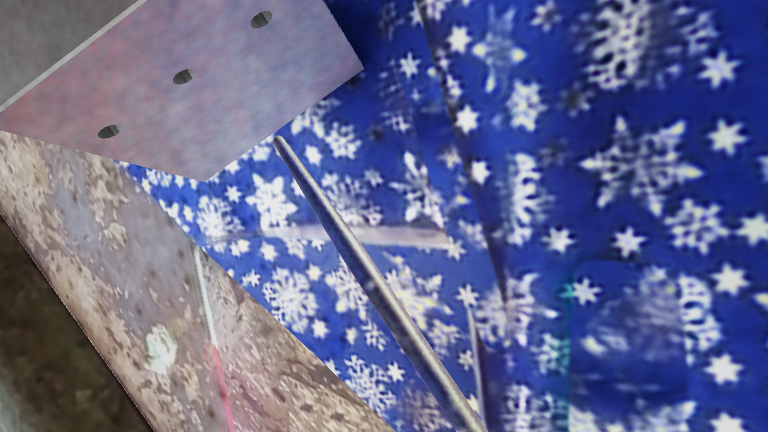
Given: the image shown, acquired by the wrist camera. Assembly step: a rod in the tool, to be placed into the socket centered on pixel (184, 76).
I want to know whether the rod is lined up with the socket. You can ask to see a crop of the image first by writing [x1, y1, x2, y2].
[20, 0, 350, 330]
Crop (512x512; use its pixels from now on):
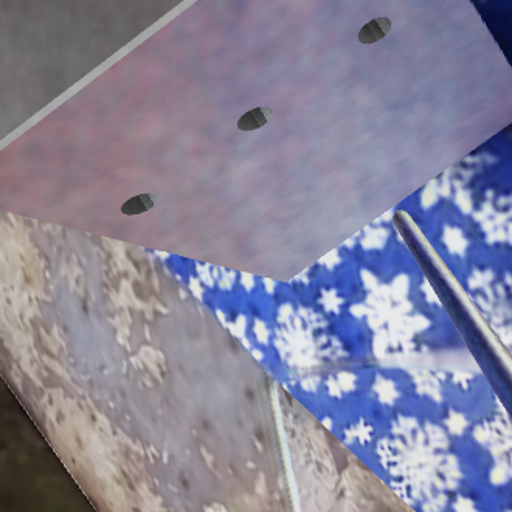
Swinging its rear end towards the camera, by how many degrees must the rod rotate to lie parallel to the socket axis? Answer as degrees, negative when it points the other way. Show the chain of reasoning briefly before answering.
If it were straight, the rod would be seen about 69° from end-on
It's seen about 63° from end-on
Its rear end leans 69 - 63 = 6° closer to the camera, so its leading end points farther from the camera
Answer: -6
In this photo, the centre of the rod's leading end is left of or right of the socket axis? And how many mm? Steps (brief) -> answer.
Leading end at (395, 210), socket at (254, 119)
Gap along the axis ≈ 22.3 mm
Pushed straight in, it lands at (316, 84)
Its miss has a component of 70.5 px right
Scale that way ≈ 7.12 px/mm
Offset = 70.5 / 7.12 = 9.9 mm
Answer: 9.9 mm right
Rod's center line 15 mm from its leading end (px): (452, 295)
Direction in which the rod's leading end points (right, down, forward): [-0.55, -0.80, 0.25]
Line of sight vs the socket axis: 60°
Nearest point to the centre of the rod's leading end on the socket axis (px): (333, 247)
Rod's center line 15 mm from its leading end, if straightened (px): (452, 299)
